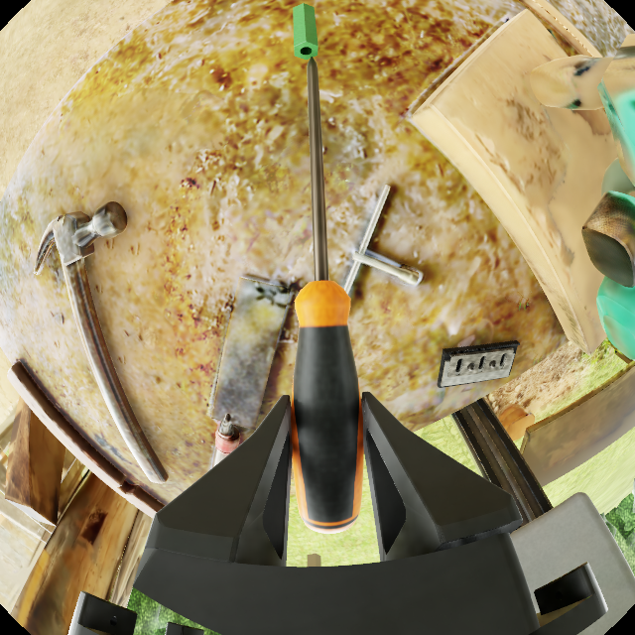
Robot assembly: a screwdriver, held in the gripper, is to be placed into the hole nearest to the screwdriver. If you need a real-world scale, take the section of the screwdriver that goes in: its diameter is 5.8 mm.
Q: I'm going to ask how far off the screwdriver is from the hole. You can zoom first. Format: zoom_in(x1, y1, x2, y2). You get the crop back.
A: zoom_in(270, 10, 370, 110)
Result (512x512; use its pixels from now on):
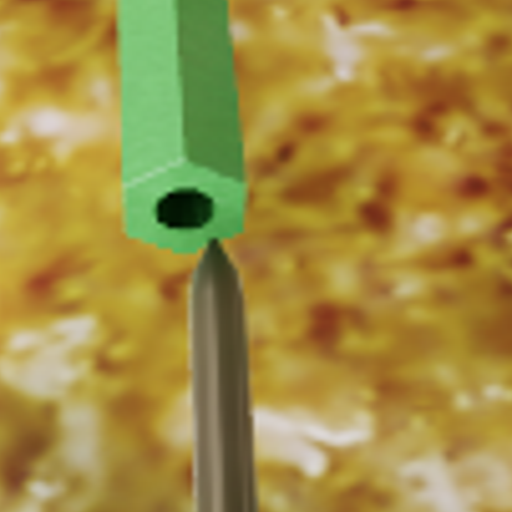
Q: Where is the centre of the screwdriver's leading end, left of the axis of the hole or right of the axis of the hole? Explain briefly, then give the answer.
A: Leading end at [213, 241], hole at [184, 209]
Gap along the axis ≈ 1.3 mm
Pushed straight in, it lands at [213, 234]
Its miss has a component of 26.7 px right
Scale that way ≈ 9.63 px/mm
Offset = 26.7 / 9.63 = 2.8 mm
Final answer: right
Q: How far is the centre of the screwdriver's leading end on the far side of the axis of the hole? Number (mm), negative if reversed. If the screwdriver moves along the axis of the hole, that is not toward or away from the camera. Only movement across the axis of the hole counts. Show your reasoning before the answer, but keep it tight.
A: Leading end at [213, 241], hole at [184, 209]
Gap along the axis ≈ 1.3 mm
Pushed straight in, it lands at [213, 234]
Its miss has a component of 25.9 px farther from the camera
Scale that way ≈ 6.48 px/mm
Offset = 25.9 / 6.48 = 4.0 mm
Final answer: +4.0
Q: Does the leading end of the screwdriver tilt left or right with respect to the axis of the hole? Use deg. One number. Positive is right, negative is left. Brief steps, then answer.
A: Leading end at [213, 241]
30 mm back along its center line: [222, 424]
If it were straight, that would be at [227, 425]
The difference has a component of 4.9 px left
At about 10.52 px/mm, that's 4.9 / 10.52 = 0.5 mm
Its rear end leans asin(0.5 / 30) = 1° that way, so its leading end points right
Final answer: +1
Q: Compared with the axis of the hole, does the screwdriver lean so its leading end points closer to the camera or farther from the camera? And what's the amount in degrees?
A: farther, 1 degree
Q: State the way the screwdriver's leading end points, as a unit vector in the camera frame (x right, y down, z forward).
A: [-0.04, -1.00, -0.01]
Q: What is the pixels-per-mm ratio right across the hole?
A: 9.7
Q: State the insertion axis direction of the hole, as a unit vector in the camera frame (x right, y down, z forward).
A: [-0.05, -1.00, -0.01]
